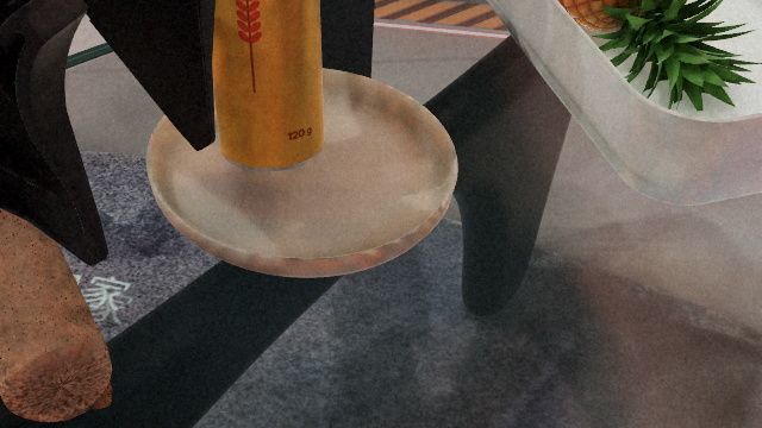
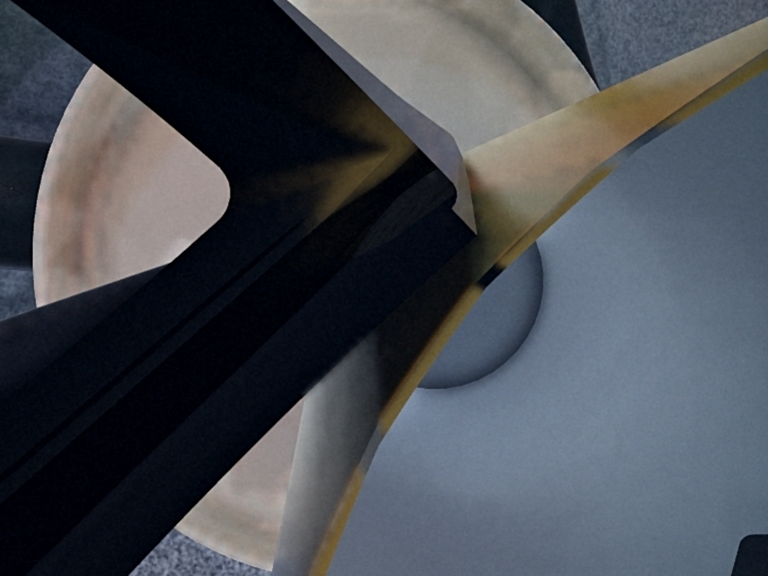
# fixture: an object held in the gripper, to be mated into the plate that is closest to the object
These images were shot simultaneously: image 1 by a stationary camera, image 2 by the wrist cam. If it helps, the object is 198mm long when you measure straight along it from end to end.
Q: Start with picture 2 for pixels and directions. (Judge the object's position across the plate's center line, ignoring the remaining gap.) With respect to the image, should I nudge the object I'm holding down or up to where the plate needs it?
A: up
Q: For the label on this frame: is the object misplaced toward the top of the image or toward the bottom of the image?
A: Bottom
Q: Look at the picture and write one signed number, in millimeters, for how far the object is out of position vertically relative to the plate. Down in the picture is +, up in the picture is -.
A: +8.6 mm
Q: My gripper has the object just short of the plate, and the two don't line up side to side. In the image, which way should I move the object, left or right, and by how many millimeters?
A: Left, 20.1 mm
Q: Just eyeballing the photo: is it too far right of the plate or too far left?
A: It's too far right.
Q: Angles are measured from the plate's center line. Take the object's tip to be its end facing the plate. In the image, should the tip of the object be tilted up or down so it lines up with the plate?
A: down
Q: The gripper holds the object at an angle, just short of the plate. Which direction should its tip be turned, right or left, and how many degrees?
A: Left, 6 degrees
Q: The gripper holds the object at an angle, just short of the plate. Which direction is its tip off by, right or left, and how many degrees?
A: Right, 6 degrees
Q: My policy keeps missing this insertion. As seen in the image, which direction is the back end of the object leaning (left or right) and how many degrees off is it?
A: Left, 6 degrees
